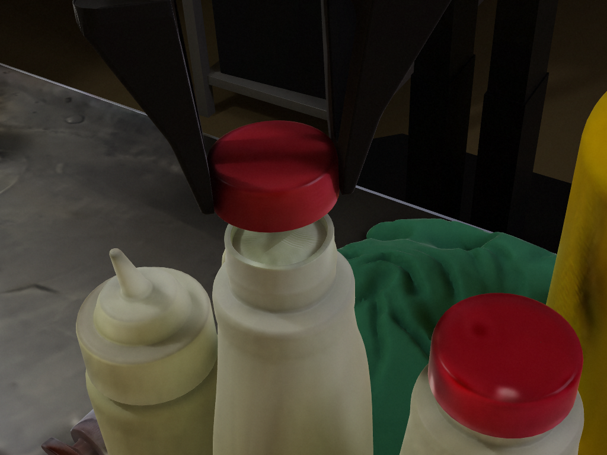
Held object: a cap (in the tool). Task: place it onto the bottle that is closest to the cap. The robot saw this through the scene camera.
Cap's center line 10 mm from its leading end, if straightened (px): [272, 164]
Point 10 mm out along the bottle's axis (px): [275, 205]
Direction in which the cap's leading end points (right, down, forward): [0.05, 0.78, 0.63]
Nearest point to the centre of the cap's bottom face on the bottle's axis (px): [274, 199]
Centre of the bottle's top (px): [277, 230]
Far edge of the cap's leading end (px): [271, 155]
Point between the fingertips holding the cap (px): [275, 193]
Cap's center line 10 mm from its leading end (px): [272, 163]
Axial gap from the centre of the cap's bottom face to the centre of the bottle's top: 12.1 mm
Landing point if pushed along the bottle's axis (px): [277, 223]
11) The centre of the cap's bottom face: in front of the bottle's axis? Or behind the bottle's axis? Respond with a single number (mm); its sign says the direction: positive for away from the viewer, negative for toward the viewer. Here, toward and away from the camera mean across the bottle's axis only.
3.6
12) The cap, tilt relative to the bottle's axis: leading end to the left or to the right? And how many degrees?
0 degrees
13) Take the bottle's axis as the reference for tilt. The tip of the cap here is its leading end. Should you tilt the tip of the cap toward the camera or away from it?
away
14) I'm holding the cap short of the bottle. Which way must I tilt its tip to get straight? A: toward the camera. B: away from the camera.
B
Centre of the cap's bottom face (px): [274, 191]
